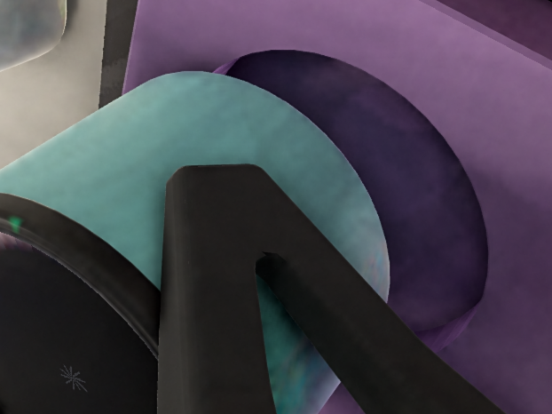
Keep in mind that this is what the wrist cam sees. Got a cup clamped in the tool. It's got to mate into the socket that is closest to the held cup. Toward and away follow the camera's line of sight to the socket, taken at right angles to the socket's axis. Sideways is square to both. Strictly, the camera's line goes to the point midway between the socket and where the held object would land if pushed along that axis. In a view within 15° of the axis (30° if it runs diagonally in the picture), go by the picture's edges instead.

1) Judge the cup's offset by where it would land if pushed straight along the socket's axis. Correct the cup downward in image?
Yes
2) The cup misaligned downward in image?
No
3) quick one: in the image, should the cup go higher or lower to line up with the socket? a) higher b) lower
b
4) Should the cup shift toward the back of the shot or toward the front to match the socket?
Toward the front
